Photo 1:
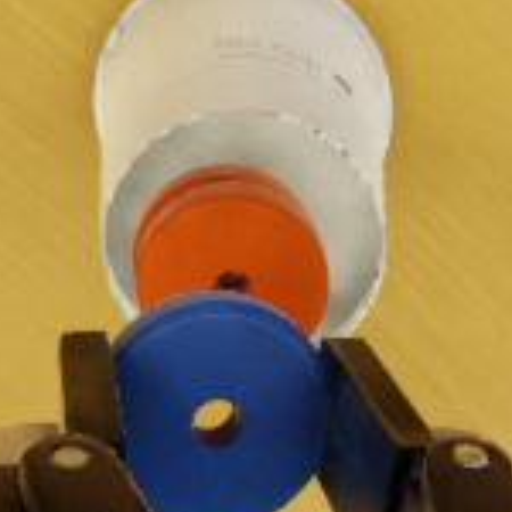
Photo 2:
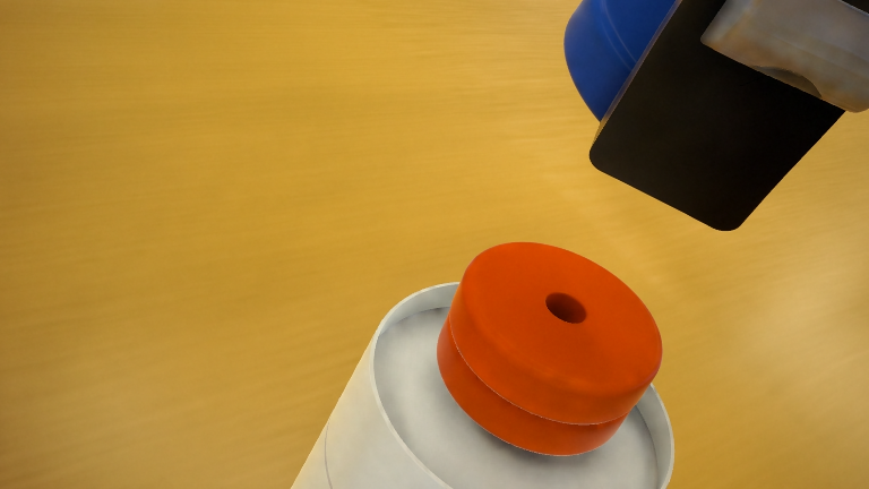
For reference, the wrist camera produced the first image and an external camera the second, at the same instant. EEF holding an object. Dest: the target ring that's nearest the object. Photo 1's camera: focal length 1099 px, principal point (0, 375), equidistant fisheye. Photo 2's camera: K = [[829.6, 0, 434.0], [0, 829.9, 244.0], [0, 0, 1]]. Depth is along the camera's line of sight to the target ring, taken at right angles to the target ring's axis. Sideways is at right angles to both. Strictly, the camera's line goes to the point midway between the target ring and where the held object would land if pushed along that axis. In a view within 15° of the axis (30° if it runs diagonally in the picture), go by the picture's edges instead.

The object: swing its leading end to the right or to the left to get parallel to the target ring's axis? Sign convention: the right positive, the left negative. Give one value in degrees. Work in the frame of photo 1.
11

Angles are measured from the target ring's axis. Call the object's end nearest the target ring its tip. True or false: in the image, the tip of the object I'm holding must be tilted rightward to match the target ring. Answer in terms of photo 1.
True

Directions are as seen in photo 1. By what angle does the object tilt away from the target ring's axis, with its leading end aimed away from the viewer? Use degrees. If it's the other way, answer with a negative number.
11

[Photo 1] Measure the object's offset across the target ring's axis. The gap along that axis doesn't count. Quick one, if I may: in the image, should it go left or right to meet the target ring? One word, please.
right

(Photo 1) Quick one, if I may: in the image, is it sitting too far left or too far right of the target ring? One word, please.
left

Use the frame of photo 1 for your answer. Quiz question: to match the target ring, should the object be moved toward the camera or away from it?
Toward it

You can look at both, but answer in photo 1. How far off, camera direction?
1.1 mm too far from the camera.
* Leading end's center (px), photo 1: (206, 402)
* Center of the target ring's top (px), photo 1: (232, 290)
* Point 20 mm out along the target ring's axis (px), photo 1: (230, 338)
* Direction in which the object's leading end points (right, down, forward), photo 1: [0.01, -0.31, 0.95]
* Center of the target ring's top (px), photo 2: (566, 306)
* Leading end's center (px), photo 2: (666, 98)
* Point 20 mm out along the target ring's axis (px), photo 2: (615, 217)
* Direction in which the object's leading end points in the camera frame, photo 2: [-0.42, 0.55, 0.72]
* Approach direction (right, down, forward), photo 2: [-0.30, 0.76, 0.58]
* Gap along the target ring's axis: 40.3 mm
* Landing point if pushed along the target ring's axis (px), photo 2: (562, 293)
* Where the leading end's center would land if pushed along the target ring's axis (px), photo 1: (214, 294)
